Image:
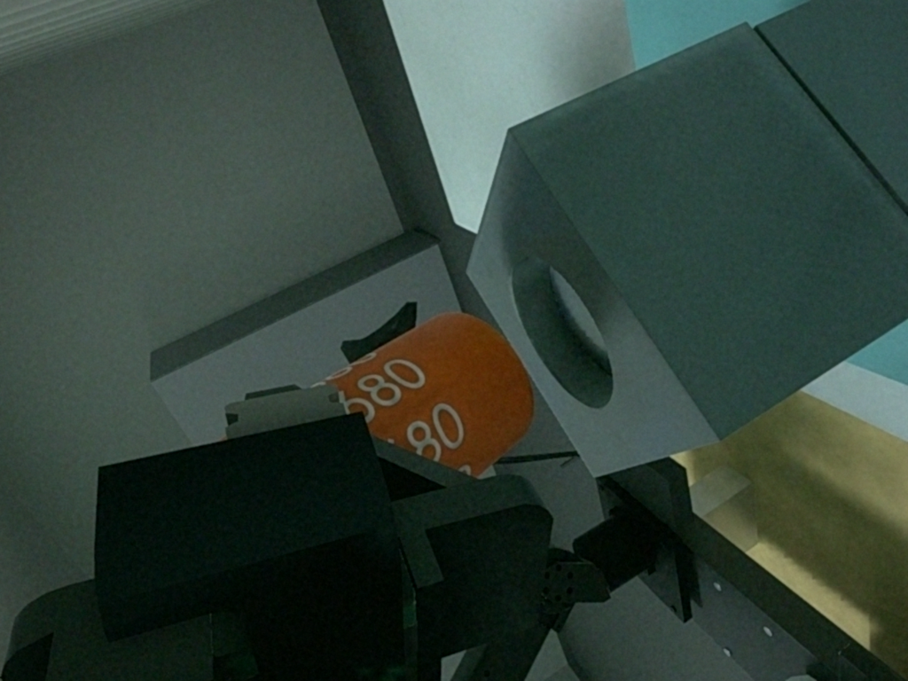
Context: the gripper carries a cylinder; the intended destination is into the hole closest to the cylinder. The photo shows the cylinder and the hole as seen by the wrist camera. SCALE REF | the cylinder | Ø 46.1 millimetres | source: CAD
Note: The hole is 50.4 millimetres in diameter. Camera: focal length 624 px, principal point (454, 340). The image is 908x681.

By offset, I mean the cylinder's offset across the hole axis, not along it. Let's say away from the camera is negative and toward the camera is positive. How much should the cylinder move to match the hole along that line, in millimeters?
+10.7 mm
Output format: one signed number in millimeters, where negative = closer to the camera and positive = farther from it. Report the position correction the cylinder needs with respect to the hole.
-10.7
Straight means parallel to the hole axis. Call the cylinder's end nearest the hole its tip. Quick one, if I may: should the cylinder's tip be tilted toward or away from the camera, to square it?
Toward
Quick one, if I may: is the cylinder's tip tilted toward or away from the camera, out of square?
Away
